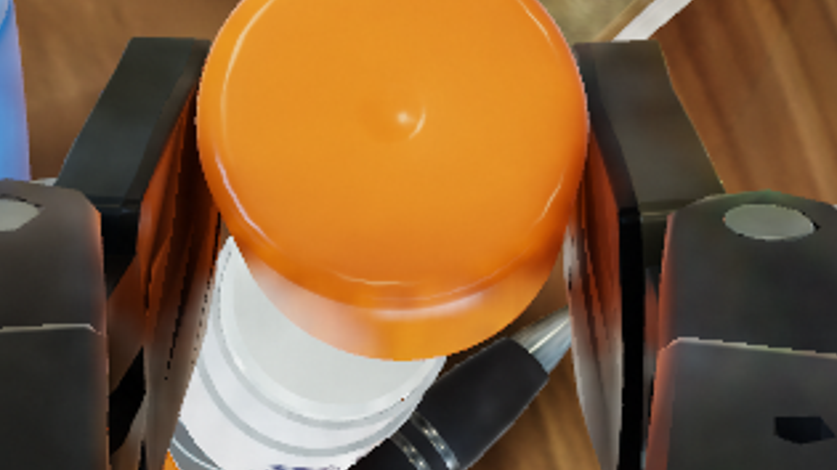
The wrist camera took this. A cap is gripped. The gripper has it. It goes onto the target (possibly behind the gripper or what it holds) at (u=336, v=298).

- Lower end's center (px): (397, 192)
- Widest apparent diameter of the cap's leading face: 339 px
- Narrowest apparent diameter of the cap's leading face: 324 px
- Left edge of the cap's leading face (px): (228, 192)
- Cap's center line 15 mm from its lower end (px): (399, 147)
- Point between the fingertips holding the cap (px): (396, 158)
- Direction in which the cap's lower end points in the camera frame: [0.03, 0.37, 0.93]
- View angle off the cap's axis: 13°
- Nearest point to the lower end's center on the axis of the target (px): (398, 219)
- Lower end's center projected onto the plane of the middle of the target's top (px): (336, 275)
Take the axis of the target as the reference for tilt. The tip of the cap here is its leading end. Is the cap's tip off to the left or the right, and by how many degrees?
The right, 10°
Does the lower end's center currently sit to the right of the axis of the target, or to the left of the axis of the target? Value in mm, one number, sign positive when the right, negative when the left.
0.0
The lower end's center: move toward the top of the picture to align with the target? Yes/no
No
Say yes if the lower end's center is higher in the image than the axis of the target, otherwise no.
Yes
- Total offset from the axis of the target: 2.3 mm
